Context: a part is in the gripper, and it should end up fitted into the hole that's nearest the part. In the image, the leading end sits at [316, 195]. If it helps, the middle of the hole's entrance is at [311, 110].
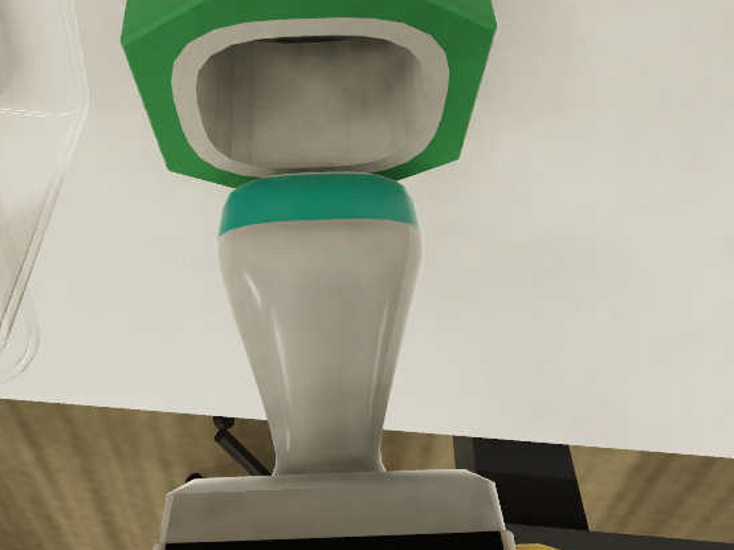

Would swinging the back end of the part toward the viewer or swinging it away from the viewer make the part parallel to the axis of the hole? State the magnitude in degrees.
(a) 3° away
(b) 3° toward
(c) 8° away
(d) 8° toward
d

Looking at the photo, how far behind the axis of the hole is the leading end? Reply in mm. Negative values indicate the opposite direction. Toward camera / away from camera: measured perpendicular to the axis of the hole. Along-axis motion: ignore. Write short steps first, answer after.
Leading end at [316, 195], hole at [311, 110]
Gap along the axis ≈ 4.9 mm
Pushed straight in, it lands at [315, 166]
Its miss has a component of 56.6 px away from the viewer
Scale that way ≈ 4.57 px/mm
Offset = 56.6 / 4.57 = 12.4 mm
Answer: 12.4

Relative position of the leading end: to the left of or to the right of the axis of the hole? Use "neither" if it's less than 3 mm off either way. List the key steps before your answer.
Leading end at [316, 195], hole at [311, 110]
Gap along the axis ≈ 4.9 mm
Pushed straight in, it lands at [315, 166]
Its miss has a component of 2.5 px to the right
Scale that way ≈ 7.3 px/mm
Offset = 2.5 / 7.3 = 0.3 mm
Answer: neither

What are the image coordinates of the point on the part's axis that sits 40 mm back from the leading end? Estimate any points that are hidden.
[329, 500]

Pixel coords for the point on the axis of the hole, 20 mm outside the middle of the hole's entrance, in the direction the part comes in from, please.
[316, 245]

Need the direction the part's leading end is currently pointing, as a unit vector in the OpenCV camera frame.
[-0.03, -0.93, 0.38]

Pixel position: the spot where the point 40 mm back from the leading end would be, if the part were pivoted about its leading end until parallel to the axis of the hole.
[329, 496]

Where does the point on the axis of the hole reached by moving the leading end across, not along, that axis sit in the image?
[312, 140]
